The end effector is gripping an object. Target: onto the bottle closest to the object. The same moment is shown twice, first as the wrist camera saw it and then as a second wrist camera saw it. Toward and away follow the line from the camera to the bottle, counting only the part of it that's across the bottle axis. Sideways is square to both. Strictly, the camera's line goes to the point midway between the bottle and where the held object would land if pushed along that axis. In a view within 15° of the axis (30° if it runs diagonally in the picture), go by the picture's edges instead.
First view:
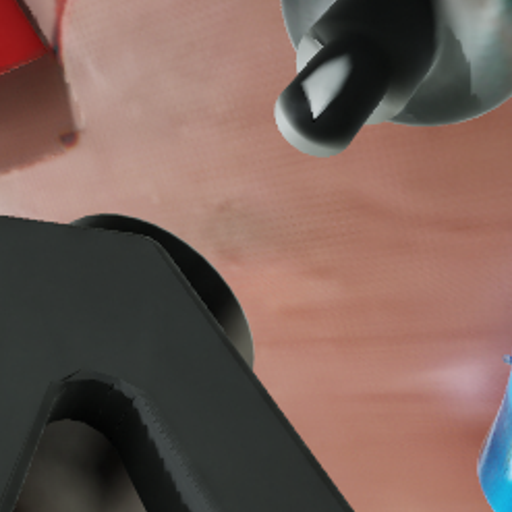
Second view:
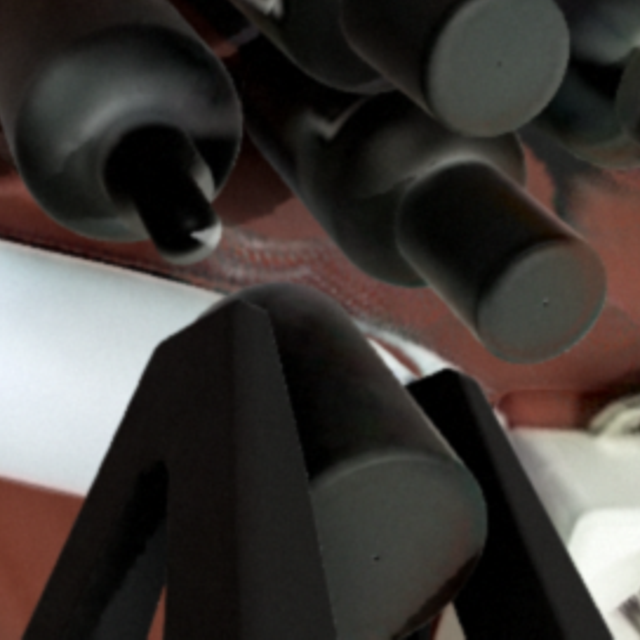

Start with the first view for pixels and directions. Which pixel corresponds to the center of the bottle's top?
(313, 120)

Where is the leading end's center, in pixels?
(146, 314)

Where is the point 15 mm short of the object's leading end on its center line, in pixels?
(47, 432)

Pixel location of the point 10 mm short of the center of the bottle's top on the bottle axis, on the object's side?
(275, 167)

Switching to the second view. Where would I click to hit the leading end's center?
(262, 368)

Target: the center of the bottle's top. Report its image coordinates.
(187, 233)

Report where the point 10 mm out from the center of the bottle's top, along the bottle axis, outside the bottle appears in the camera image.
(210, 271)

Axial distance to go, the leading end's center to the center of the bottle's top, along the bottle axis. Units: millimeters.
33.3 mm

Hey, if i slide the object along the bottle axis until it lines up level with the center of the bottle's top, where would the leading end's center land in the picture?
(177, 221)

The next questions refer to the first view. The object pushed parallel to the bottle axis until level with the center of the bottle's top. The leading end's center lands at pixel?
(297, 129)

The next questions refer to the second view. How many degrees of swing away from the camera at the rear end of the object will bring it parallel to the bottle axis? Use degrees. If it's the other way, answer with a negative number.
0

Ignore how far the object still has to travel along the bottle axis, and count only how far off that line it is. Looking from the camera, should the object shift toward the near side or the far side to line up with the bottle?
Far side

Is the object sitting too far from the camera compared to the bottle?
No

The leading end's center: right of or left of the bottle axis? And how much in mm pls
left, 0.4 mm

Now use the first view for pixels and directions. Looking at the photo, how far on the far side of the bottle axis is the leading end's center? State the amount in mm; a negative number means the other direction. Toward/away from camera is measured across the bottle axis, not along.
2.3
